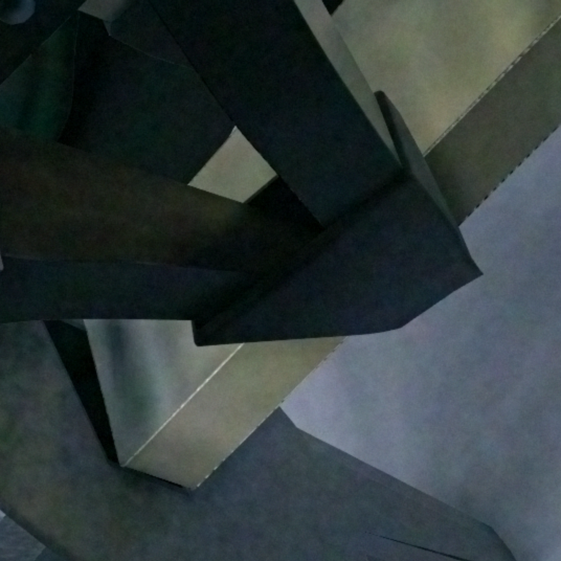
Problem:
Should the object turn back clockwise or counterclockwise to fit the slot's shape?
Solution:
counterclockwise

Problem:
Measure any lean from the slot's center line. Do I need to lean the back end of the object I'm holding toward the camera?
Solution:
No.

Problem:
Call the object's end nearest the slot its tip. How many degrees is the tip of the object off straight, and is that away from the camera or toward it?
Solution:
9.7°, away from the camera

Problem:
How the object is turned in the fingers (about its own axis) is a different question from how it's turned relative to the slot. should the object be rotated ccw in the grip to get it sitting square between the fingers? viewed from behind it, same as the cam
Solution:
yes

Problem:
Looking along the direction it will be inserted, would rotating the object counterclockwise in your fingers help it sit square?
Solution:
Yes

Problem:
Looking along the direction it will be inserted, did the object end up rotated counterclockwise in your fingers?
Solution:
No

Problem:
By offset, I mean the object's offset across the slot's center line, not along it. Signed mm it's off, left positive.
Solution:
-2.2 mm

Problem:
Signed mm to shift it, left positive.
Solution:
2.2 mm

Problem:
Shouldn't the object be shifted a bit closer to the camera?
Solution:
No

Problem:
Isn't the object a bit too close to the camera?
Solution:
Yes

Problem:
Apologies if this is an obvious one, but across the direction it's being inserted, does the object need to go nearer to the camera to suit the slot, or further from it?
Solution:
further
